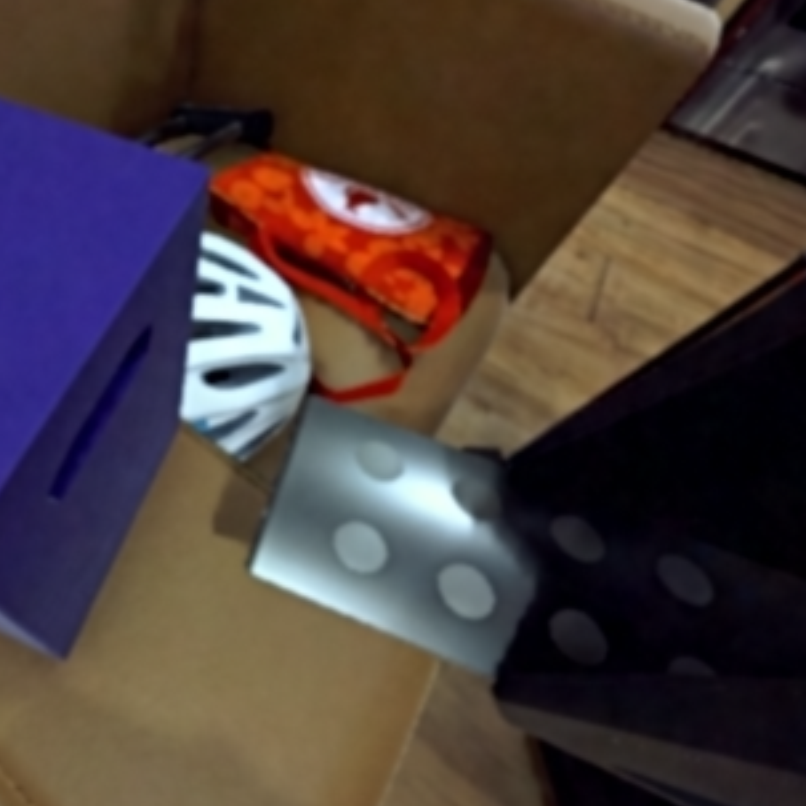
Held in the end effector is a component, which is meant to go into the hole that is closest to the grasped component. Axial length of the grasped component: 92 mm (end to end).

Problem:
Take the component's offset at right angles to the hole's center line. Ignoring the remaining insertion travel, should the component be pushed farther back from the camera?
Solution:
No.

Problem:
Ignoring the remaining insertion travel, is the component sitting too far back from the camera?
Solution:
Yes.

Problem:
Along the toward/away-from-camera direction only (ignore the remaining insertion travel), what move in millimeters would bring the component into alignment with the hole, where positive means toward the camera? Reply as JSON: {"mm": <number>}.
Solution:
{"mm": 5.2}
